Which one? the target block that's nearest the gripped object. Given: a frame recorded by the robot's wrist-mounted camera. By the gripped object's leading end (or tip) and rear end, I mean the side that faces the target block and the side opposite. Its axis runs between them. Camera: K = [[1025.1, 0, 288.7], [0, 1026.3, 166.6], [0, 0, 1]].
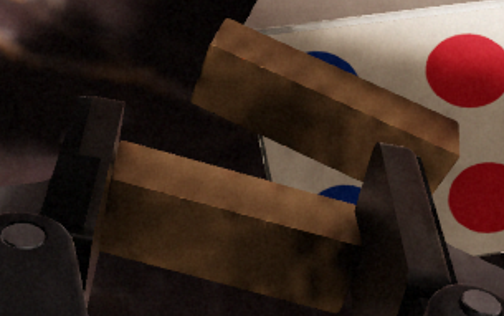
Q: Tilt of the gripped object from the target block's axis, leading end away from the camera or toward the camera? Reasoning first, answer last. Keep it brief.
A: Leading end at (230, 205)
10 mm back along its center line: (230, 233)
If it were straight, that would be at (218, 234)
The difference has a component of 4.1 px toward the camera
At about 5.43 px/mm, that's 4.1 / 5.43 = 0.8 mm
Its rear end leans asin(0.8 / 10) = 5° that way, so its leading end points away from the camera
=> away
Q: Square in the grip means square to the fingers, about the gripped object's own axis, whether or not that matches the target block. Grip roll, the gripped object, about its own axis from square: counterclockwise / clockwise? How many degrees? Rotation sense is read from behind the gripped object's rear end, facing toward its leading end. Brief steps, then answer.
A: Across its leading end, its midline runs from (107, 170) to (347, 238)
Square in the fingers, that would run from (103, 184) to (352, 225)
So it's rolled about 7° clockwise
=> clockwise, 7°
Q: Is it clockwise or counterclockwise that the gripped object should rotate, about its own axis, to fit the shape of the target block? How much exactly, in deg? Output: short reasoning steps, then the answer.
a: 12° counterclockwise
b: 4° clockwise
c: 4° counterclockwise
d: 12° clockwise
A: Across its leading end, its midline runs from (107, 170) to (347, 238)
Matched to the target block, that would run from (109, 162) to (344, 245)
So it's rolled about 4° counterclockwise
=> b
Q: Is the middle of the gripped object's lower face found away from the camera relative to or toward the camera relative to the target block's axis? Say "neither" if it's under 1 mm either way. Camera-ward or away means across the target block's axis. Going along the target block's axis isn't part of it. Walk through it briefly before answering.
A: Leading end at (230, 205), target block at (322, 130)
Gap along the axis ≈ 14.4 mm
Pushed straight on, it lands at (244, 167)
Its miss has a component of 59.3 px away from the camera
Scale that way ≈ 5.1 px/mm
Offset = 59.3 / 5.1 = 11.6 mm
=> away
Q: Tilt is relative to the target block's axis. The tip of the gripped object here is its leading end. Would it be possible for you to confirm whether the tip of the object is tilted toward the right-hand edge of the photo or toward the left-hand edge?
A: It is tilted toward the left-hand edge.
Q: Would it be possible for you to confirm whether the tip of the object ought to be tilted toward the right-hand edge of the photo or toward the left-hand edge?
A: It ought to be tilted toward the right-hand edge.
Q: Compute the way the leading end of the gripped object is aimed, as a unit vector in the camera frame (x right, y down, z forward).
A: [-0.06, -0.42, 0.91]
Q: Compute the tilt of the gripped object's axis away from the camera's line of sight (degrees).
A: 27°
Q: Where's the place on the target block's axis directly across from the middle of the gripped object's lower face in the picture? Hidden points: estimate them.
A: (313, 166)
